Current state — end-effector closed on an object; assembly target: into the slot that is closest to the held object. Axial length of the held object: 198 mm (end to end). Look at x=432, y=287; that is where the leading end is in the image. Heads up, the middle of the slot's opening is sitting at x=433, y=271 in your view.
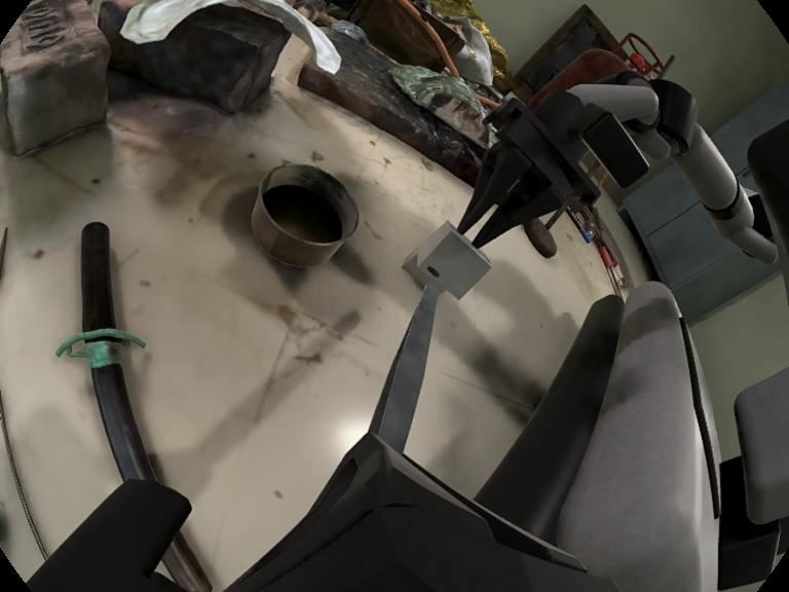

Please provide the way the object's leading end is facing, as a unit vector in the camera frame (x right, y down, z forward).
[0.22, -0.41, 0.88]
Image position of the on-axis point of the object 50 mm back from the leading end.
x=423, y=319
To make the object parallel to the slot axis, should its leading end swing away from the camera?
No
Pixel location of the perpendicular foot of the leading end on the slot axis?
x=435, y=287
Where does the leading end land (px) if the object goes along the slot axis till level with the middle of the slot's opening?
x=430, y=271
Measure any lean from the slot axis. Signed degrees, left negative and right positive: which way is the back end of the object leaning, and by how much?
-9°
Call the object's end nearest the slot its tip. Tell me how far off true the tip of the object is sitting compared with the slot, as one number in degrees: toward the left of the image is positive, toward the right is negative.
-9°
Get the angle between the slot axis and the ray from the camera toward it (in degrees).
22°
